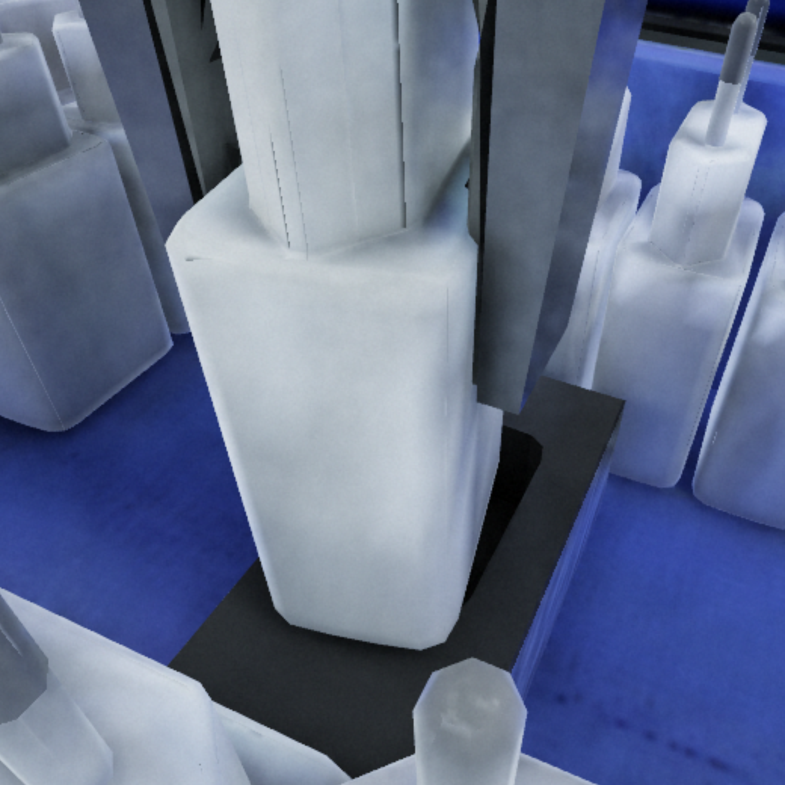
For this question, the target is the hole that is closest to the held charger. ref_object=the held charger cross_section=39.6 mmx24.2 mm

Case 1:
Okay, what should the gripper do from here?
Turn the held charger 12° clockwise, as seen from its top. Shift the held charger 5.7 mm to the right and 6.8 mm further from the camera. Then push it straight in.
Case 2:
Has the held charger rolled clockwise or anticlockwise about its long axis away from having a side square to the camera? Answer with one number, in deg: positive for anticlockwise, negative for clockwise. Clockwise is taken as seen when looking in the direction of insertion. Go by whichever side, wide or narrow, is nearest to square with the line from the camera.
-20
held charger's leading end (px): (400, 521)
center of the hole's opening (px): (436, 496)
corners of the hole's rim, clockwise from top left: (424, 399), (551, 440), (453, 630), (294, 566)
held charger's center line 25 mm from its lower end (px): (391, 394)
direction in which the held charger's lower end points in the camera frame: [-0.07, 0.73, 0.68]
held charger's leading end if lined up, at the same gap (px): (436, 485)
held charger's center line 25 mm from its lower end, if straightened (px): (392, 392)
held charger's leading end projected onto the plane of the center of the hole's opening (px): (400, 533)
